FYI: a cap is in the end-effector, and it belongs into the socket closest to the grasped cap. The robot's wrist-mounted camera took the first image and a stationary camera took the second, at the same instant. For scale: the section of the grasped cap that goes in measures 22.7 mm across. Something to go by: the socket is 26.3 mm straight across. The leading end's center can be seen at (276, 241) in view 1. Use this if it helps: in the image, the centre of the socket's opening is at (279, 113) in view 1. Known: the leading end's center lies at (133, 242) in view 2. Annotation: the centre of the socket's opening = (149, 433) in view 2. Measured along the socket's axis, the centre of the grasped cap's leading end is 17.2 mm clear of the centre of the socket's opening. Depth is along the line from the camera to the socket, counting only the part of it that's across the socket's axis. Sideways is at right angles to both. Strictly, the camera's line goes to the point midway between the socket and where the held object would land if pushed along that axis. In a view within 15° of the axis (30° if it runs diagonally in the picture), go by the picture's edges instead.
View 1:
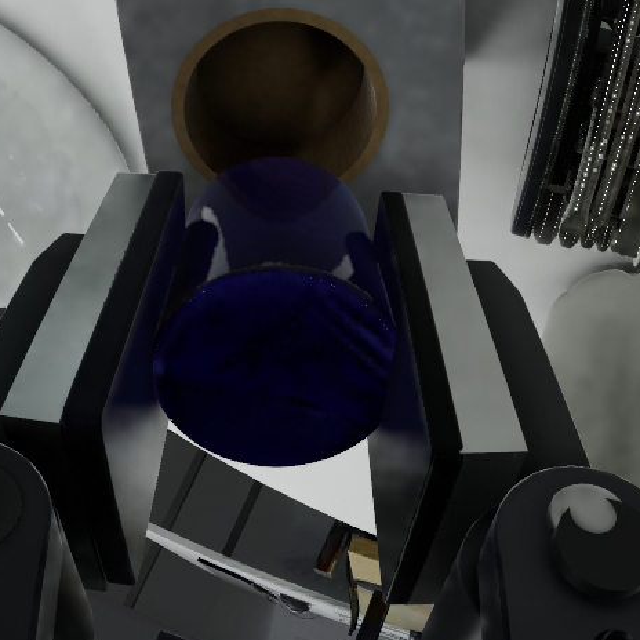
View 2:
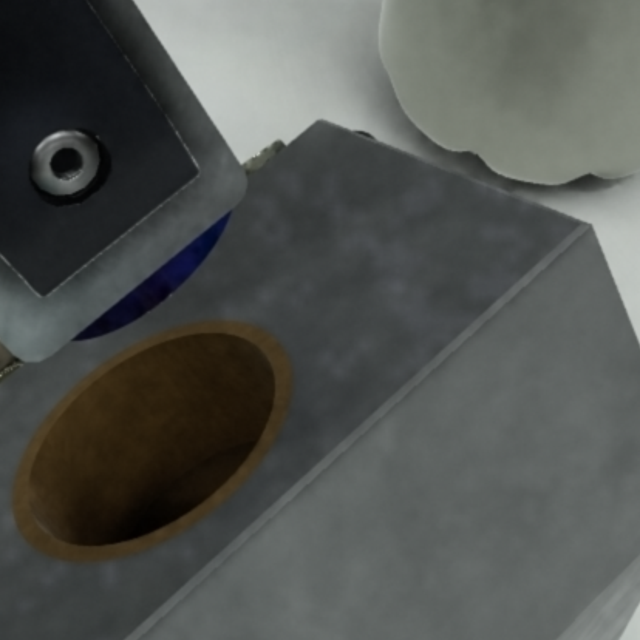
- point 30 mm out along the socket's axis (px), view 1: (279, 241)
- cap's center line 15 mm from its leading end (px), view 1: (276, 308)
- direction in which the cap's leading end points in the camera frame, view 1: [-0.05, -0.41, 0.91]
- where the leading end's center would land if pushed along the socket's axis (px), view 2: (226, 376)
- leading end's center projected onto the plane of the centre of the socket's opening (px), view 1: (276, 170)

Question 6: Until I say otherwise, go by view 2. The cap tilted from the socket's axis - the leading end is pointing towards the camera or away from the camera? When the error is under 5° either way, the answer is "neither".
neither

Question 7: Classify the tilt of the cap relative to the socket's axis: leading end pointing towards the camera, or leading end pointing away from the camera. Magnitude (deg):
0°

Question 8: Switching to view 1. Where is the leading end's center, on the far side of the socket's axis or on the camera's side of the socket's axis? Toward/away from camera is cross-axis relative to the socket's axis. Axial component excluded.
far side

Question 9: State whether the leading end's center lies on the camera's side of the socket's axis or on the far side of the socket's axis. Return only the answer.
far side

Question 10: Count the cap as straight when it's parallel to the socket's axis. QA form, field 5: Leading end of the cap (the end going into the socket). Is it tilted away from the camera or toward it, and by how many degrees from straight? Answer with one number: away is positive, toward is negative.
8°

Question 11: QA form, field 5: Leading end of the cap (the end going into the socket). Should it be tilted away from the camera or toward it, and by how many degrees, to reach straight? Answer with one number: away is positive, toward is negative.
-8°
